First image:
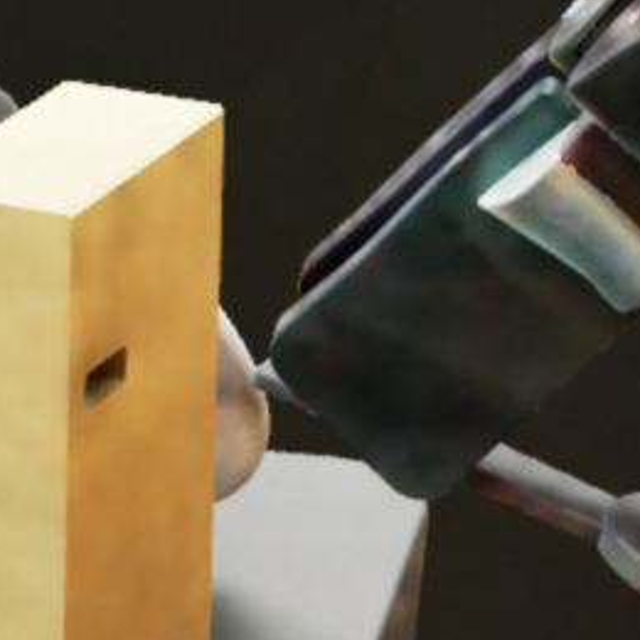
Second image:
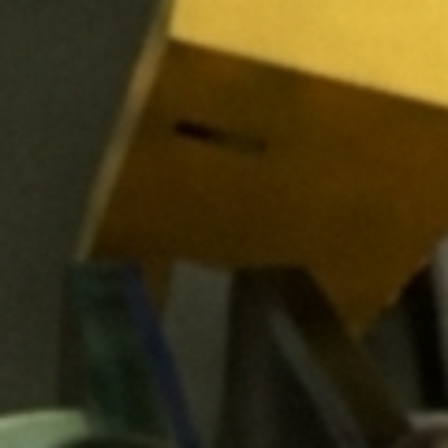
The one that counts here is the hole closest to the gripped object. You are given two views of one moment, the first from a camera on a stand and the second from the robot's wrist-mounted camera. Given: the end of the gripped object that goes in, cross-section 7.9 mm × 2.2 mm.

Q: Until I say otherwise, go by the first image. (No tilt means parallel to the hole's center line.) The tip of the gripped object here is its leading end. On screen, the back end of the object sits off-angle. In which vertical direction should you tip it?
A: Up
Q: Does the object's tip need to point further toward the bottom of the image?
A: Yes
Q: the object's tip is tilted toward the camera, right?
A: yes
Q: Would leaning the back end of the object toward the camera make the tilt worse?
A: No
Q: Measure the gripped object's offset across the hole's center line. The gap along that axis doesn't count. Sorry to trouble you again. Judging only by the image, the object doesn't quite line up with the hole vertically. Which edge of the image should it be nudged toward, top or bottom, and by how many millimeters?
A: Bottom, 3.9 mm
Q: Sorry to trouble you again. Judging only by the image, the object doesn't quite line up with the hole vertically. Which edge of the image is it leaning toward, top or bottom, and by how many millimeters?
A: Top, 3.9 mm
